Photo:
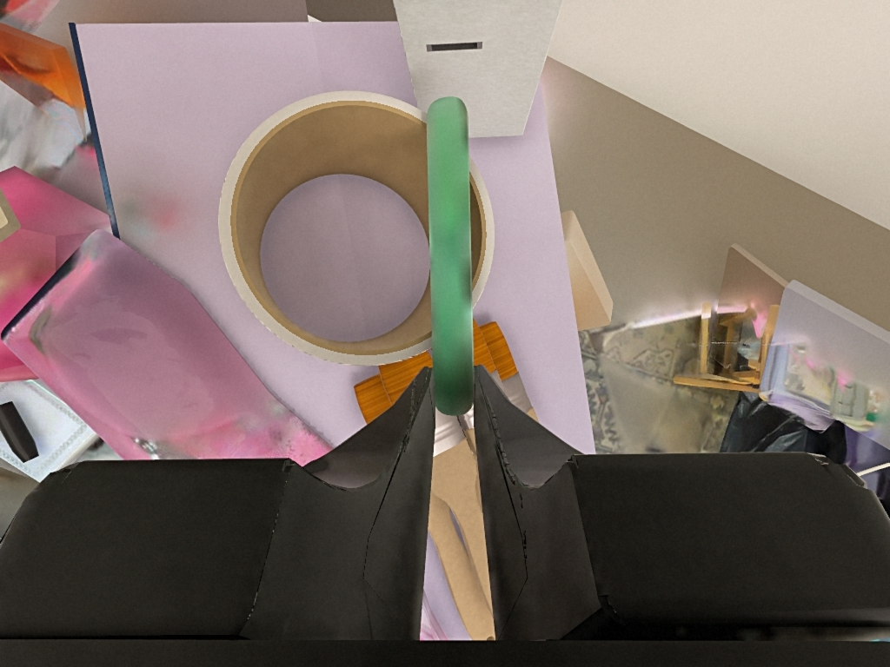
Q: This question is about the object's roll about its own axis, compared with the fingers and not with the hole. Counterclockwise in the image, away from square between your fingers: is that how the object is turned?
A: Yes
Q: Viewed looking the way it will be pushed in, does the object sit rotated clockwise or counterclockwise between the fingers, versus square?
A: counterclockwise
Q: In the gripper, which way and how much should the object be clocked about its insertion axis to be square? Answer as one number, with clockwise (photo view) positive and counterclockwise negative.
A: 14°
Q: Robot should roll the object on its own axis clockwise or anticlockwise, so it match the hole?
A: clockwise
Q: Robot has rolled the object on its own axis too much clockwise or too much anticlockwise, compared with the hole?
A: anticlockwise
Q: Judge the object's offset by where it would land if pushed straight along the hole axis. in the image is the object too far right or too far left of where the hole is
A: too far left
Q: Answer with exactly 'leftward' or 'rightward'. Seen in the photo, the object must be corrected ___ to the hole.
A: rightward
